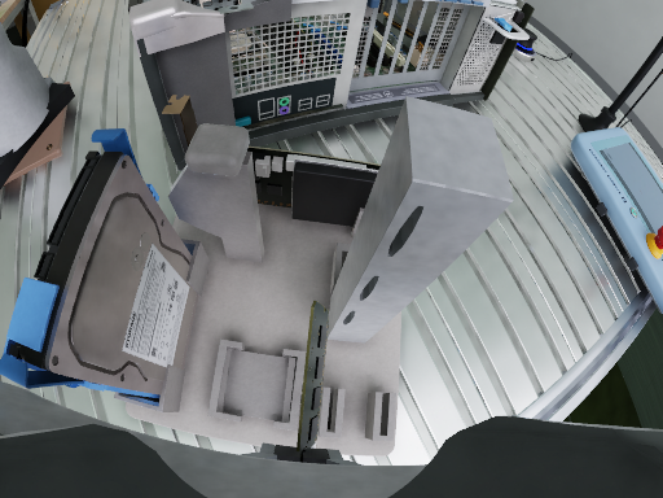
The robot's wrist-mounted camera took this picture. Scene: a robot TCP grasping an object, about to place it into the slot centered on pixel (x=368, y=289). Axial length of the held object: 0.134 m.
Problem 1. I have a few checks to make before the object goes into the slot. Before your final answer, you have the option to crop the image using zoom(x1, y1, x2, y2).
zoom(140, 150, 470, 480)
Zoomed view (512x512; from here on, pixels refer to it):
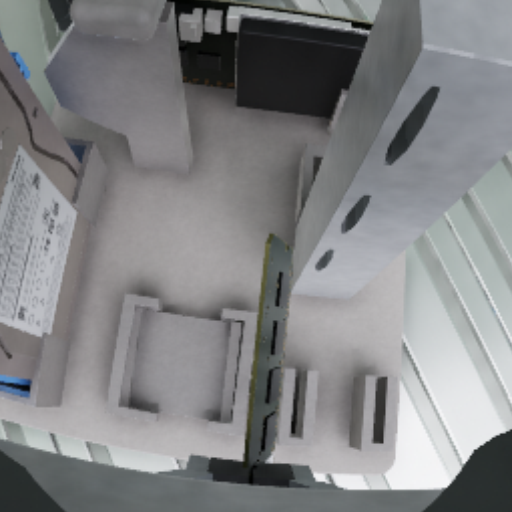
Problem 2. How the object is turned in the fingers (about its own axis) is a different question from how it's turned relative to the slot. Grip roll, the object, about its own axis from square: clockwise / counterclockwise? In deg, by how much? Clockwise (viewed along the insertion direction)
16° counterclockwise
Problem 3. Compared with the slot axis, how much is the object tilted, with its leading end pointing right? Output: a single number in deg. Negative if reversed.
1
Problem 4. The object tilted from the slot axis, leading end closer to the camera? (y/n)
Yes
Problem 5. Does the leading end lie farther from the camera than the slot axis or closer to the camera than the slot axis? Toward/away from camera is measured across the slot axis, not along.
Closer
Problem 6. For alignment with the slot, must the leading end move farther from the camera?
Yes
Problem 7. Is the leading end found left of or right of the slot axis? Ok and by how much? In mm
20 mm left
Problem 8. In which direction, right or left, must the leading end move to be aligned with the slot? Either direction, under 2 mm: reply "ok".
Right
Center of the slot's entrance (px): [354, 216]
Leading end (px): [282, 241]
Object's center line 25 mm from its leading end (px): [272, 333]
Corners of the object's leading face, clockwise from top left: [268, 232], [272, 232], [293, 248], [289, 248]
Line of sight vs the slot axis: 69°
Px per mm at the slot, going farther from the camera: 1.2
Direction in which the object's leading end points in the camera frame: [0.10, -0.95, 0.30]
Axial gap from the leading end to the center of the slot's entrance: 11 mm
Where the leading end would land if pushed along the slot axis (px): [286, 202]
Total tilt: 9°
